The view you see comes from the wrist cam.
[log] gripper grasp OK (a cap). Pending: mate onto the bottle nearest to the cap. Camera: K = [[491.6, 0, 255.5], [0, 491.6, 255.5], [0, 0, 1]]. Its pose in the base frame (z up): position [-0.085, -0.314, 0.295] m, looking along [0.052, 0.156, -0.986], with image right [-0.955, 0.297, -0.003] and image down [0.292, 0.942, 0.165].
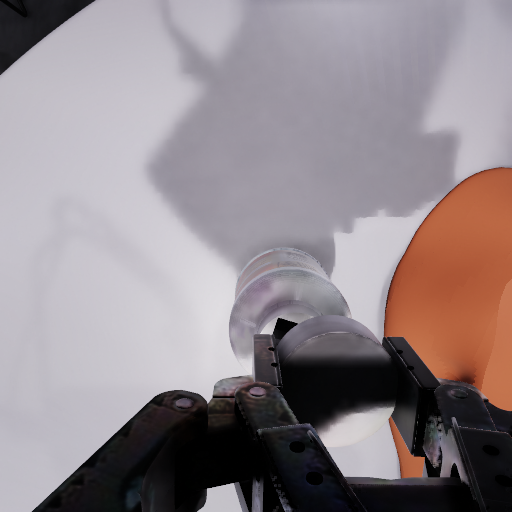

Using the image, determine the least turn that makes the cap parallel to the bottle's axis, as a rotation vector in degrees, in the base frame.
[4, 2, 0]

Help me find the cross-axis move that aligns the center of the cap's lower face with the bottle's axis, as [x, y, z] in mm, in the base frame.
[9.7, 1.1, 0.0]

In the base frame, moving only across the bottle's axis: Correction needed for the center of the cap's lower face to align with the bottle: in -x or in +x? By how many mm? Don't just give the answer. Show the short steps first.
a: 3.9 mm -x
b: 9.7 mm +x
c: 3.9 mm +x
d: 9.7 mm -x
Move right ≈ -9.7 mm, along [-1.00, 0.02, 0.00]
Move away from the camera ≈ 1.3 mm, along [0.02, 1.00, 0.00]
x: -9.7 × -1.0 + 1.3 × 0.02 = 9.7 mm
=> b

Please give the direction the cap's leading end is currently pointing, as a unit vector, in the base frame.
[0.03, -0.06, -1.00]

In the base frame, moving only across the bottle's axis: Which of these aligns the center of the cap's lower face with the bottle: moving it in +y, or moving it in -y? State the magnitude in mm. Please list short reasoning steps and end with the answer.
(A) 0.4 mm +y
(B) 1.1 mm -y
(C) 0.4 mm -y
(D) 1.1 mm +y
Move right ≈ -9.7 mm, along [-1.00, 0.02, 0.00]
Move away from the camera ≈ 1.3 mm, along [0.02, 1.00, 0.00]
y: -9.7 × 0.02 + 1.3 × 1.0 = 1.1 mm
=> D

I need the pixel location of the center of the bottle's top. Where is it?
(294, 349)

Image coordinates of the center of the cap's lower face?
(328, 369)

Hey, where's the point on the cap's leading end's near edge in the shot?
(313, 317)

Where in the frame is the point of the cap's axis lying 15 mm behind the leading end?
(337, 391)

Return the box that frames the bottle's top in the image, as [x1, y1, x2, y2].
[256, 312, 333, 386]

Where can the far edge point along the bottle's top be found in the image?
(305, 385)

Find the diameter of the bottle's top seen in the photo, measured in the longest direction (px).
77 px

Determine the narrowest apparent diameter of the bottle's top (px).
73 px

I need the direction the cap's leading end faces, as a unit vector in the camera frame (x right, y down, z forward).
[-0.04, -0.22, 0.98]

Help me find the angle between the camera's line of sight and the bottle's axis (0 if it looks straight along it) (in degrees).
21°

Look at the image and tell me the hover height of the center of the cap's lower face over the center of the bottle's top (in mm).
29.6 mm

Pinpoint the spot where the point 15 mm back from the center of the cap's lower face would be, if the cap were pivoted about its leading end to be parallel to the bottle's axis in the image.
(335, 388)

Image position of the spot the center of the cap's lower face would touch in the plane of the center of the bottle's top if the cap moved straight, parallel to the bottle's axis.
(317, 340)
